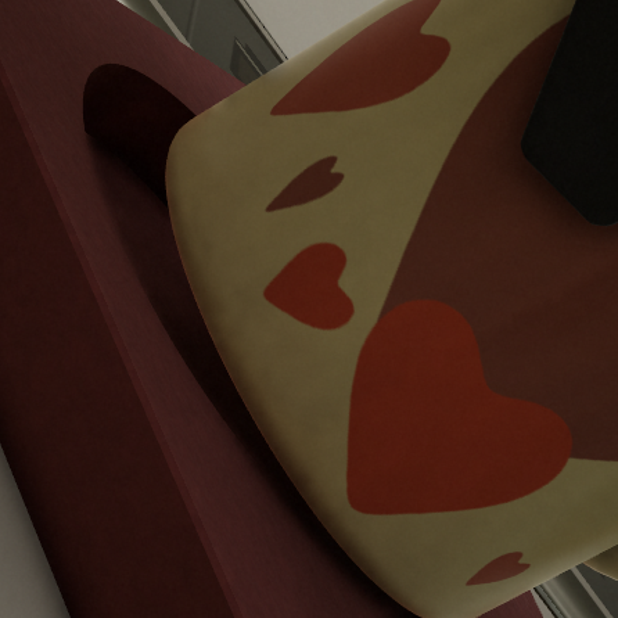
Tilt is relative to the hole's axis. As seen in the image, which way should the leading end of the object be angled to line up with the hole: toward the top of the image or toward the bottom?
bottom
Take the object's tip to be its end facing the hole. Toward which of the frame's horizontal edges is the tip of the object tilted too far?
Toward the top edge
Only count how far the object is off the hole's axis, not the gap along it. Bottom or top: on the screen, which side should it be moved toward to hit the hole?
top
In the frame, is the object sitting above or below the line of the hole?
Below
